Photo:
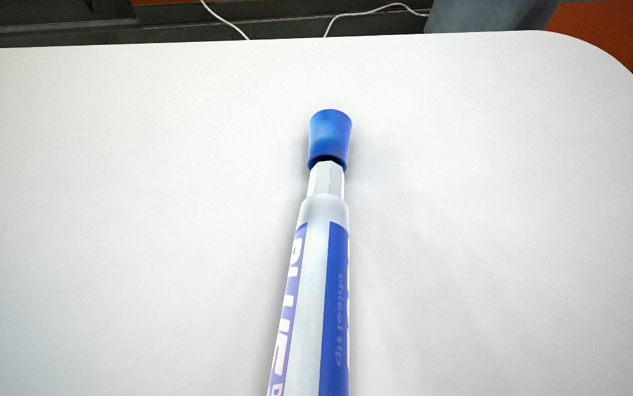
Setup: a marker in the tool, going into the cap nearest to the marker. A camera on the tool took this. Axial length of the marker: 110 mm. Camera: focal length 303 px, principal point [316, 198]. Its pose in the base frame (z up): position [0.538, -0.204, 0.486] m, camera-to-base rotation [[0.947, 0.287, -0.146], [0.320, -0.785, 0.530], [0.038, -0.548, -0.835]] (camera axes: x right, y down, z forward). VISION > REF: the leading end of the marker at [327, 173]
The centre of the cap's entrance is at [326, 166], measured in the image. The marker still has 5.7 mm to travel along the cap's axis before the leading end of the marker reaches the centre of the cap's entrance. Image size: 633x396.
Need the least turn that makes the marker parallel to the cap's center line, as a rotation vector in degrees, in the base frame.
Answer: [12, 3, 0]

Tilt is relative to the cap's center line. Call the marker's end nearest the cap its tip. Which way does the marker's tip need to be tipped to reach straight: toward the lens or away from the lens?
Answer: Toward the lens, by 12°.

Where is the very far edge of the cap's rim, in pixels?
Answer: [325, 177]

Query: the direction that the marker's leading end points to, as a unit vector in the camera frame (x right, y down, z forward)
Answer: [0.08, -0.70, 0.71]

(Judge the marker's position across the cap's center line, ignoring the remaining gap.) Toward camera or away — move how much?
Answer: 2.8 mm away from the camera.

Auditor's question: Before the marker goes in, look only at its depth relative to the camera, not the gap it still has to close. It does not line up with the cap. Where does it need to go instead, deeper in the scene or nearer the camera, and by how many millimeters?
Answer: Deeper in the scene, 2.8 mm

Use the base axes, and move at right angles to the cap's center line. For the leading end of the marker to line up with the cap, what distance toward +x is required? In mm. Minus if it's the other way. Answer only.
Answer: -0.5

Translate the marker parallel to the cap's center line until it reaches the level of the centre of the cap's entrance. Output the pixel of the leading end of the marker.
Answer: [328, 162]

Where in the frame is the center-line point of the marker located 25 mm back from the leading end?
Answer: [323, 223]

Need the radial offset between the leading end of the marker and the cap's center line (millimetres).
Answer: 2.8
